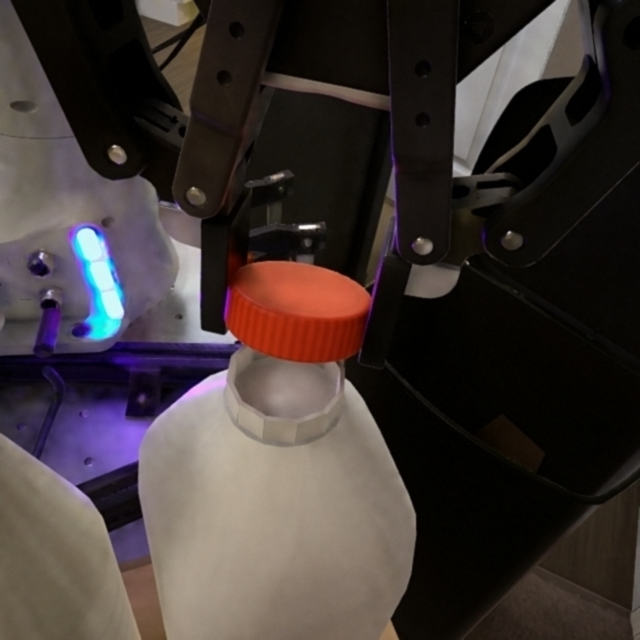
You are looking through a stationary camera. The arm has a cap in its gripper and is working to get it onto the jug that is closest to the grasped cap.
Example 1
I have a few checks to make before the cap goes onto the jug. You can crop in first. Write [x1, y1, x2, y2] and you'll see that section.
[150, 240, 410, 500]
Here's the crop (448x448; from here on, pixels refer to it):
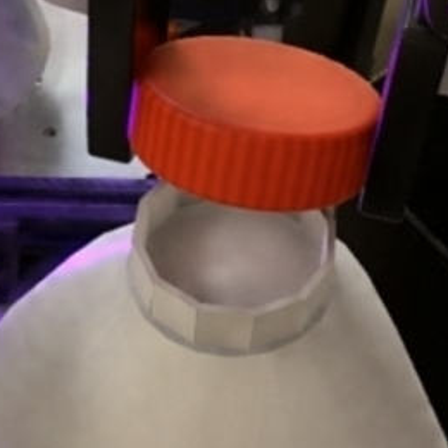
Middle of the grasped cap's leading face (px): (249,153)
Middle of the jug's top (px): (235,230)
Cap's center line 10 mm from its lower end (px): (260,97)
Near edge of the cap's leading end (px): (245,214)
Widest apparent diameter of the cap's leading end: 244 px
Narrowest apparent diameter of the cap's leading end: 109 px
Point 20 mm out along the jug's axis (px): (245,145)
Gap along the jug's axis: 11.5 mm
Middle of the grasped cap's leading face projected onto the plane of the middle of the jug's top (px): (244,200)
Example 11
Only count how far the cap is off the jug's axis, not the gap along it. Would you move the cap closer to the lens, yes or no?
Yes
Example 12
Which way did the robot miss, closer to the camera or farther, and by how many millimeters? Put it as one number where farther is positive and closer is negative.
+6.8 mm
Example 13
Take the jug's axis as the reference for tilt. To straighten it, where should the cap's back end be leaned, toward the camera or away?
It should be leaned toward the camera.
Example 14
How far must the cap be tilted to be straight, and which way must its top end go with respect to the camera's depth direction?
19 degrees, top end toward the camera
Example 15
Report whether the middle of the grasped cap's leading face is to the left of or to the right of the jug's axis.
Right
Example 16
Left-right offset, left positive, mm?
-0.9 mm
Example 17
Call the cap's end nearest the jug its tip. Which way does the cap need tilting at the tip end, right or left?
Right
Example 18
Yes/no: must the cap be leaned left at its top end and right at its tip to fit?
yes
